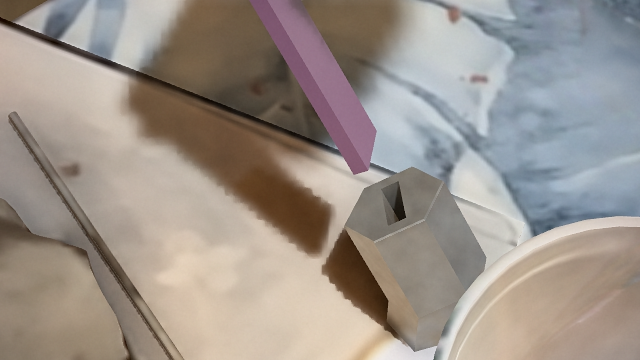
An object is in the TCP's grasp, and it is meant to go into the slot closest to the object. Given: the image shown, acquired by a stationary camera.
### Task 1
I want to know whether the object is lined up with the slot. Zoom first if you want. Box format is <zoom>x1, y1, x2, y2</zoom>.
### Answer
<zoom>190, 0, 520, 330</zoom>
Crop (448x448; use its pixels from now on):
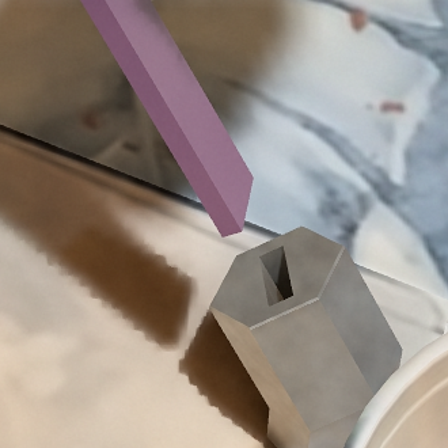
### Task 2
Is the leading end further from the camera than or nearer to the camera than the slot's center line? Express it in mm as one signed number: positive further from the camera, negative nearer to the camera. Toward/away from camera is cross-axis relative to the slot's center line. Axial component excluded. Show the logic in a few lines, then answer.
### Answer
Leading end at (238, 207), slot at (276, 275)
Gap along the axis ≈ 26.4 mm
Pushed straight in, it lands at (286, 291)
Its miss has a component of 19.0 px nearer to the camera
Scale that way ≈ 2.38 px/mm
Offset = 19.0 / 2.38 = 8.0 mm
Answer: -8.0
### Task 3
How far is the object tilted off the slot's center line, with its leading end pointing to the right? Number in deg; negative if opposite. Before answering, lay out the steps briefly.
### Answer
Leading end at (238, 207)
50 mm back along its center line: (138, 37)
If it were straight, that would be at (139, 37)
The difference has a component of 1.5 px to the left
At about 4.61 px/mm, that's 1.5 / 4.61 = 0.3 mm
Its rear end leans asin(0.3 / 50) = 0° that way
Answer: 0
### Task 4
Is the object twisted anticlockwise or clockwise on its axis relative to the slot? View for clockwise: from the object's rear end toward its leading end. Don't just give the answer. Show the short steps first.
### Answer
Across its leading end, its midline runs from (228, 210) to (248, 204)
Matched to the slot, that would run from (228, 211) to (248, 202)
So it's rolled about 15° clockwise
Answer: clockwise
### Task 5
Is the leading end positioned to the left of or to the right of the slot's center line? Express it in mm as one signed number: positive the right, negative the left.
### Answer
0.4
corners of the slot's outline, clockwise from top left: (259, 256), (283, 245), (293, 295), (268, 306)
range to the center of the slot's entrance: 68.7 cm
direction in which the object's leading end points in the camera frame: [0.44, 0.73, 0.52]
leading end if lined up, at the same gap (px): (227, 192)
